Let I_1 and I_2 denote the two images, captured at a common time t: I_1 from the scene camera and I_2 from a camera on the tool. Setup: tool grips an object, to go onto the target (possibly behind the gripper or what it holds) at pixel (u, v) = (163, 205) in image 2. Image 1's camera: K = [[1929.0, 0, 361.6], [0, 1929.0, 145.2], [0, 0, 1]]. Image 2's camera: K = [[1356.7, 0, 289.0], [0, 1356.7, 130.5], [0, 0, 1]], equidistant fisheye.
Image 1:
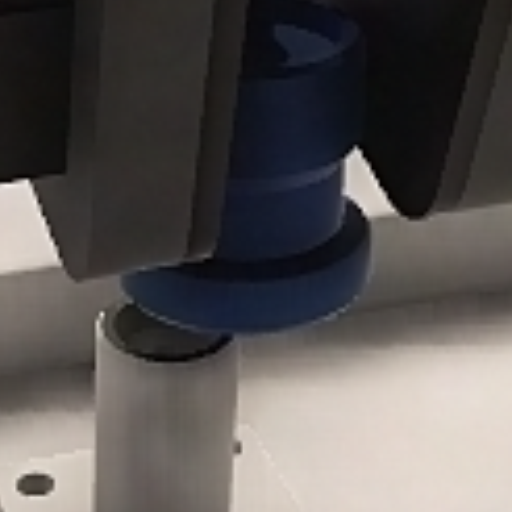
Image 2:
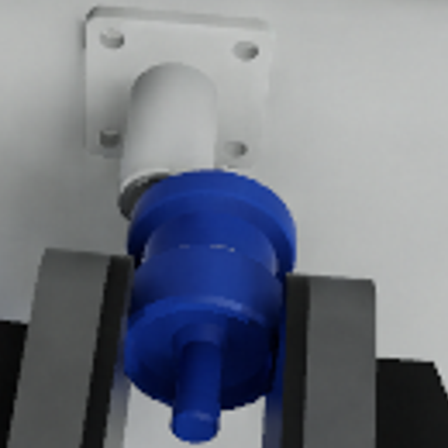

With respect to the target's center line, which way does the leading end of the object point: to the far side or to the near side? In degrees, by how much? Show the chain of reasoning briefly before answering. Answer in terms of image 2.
Leading end at (212, 231)
20 mm back along its center line: (196, 405)
If it were straight, that would be at (201, 419)
The difference has a component of 12.7 px to the near side
At about 7.75 px/mm, that's 12.7 / 7.75 = 1.6 mm
Its tail end leans asin(1.6 / 20) = 5° that way, so its leading end points to the far side
Final answer: 5° to the far side
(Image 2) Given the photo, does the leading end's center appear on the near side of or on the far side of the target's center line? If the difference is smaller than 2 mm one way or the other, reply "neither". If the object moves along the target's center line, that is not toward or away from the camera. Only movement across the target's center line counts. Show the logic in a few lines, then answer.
Image 2: leading end at (212, 231), target at (163, 205)
Image 1: leading end at (244, 275), target at (168, 324)
Let g be the gap along the axis, d the offset away from image 2's camera, and s the offset to the right in image 2
s ≈ 4.4 mm
In image 2 it looks 1.8 mm out along the axis: 0.71 g + 0.7 d - 0.02 s = 1.8
In image 1 it looks 2.9 mm out along the axis: 0.83 g - 0.52 d + 0.18 s = 2.9
Solving: g = 2.6 mm, d = 0.1 mm
Final answer: neither
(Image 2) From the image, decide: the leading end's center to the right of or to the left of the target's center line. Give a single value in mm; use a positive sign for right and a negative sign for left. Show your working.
Leading end at (212, 231), target at (163, 205)
Gap along the axis ≈ 2.6 mm
Pushed straight on, it lands at (214, 210)
Its miss has a component of 50.9 px right
Scale that way ≈ 11.43 px/mm
Offset = 50.9 / 11.43 = 4.5 mm
Final answer: 4.5
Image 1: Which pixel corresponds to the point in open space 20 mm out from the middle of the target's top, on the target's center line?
(179, 4)
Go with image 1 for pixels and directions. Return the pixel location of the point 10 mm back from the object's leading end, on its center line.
(244, 115)
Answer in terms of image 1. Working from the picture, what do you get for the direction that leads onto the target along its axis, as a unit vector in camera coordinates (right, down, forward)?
[-0.08, 0.88, 0.47]
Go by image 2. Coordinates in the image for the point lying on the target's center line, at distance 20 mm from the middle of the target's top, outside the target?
(145, 387)
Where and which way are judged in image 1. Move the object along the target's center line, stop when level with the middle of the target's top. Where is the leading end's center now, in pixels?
(242, 313)
